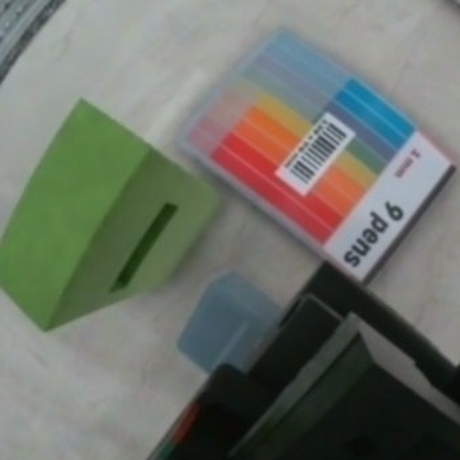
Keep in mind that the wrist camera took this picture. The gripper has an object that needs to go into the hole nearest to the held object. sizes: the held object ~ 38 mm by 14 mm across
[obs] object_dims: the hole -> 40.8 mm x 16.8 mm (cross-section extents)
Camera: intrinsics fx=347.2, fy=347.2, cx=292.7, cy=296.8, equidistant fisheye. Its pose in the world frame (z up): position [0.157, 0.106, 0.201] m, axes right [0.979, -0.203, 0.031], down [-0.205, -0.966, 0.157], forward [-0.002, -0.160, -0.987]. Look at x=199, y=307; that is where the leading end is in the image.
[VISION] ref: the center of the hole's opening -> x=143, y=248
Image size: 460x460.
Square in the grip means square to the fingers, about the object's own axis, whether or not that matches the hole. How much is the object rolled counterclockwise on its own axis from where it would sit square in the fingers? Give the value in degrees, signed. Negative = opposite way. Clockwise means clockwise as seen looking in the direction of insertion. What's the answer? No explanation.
18

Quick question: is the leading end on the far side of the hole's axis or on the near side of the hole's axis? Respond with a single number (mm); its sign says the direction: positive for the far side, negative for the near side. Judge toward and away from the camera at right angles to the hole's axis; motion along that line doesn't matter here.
0

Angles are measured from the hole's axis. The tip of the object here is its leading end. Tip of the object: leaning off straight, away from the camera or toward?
Away

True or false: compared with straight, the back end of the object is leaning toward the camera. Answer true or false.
true

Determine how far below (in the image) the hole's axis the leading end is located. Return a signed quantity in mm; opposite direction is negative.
5

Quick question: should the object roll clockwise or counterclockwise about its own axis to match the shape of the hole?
clockwise

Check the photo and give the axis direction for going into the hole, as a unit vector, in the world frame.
[-0.65, 0.76, 0.00]

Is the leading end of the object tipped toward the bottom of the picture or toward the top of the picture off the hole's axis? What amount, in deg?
2° up

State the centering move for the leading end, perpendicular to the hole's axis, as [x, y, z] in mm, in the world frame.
[3.4, 2.9, -1.7]

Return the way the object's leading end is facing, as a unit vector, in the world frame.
[-0.64, 0.76, -0.11]

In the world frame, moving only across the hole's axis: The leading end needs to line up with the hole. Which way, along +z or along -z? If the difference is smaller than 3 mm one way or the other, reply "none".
none

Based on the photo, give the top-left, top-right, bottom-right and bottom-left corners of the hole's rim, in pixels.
x=166, y=202, x=179, y=206, x=126, y=287, x=107, y=293

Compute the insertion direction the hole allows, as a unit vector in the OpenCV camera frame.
[-0.79, -0.60, -0.12]

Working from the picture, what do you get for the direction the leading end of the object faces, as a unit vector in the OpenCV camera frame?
[-0.79, -0.62, -0.01]

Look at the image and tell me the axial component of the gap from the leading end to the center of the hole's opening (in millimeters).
31

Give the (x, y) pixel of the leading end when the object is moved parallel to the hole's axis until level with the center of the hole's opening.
x=135, y=257

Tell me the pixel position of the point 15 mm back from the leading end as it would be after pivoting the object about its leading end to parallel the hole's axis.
x=231, y=331
